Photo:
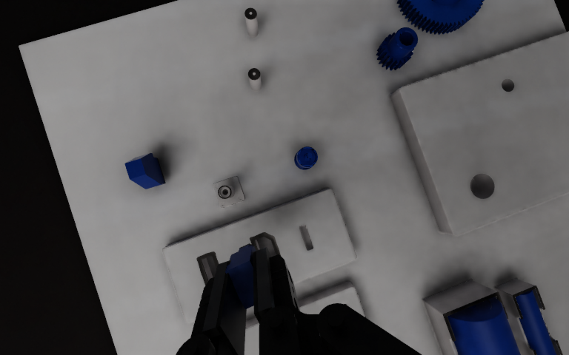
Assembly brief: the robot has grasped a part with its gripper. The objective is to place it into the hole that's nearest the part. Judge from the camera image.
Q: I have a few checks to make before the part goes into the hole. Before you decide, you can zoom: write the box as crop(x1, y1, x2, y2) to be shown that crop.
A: crop(210, 210, 310, 310)
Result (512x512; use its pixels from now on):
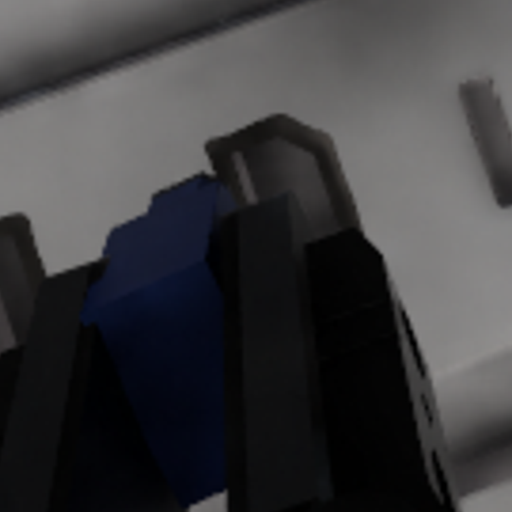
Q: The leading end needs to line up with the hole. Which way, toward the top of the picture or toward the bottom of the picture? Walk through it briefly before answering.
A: Leading end at [218, 243], hole at [291, 211]
Gap along the axis ≈ 21.0 mm
Pushed straight in, it lands at [231, 196]
Its miss has a component of 15.8 px toward the top of the picture
Scale that way ≈ 8.05 px/mm
Offset = 15.8 / 8.05 = 2.0 mm
=> down
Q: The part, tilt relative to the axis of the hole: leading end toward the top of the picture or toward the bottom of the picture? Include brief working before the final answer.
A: Leading end at [218, 243]
20 mm back along its center line: [200, 346]
If it were straight, that would be at [201, 303]
The difference has a component of 44.7 px toward the bottom of the picture
At about 10.98 px/mm, that's 44.7 / 10.98 = 4.1 mm
Its rear end leans asin(4.1 / 20) = 12° that way, so its leading end points toward the top of the picture
=> up
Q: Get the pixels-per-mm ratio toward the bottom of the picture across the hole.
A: 8.0
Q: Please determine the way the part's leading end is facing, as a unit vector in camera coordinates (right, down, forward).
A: [-0.05, -0.15, 0.99]
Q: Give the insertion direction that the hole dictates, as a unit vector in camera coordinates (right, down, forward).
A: [-0.06, 0.05, 1.00]
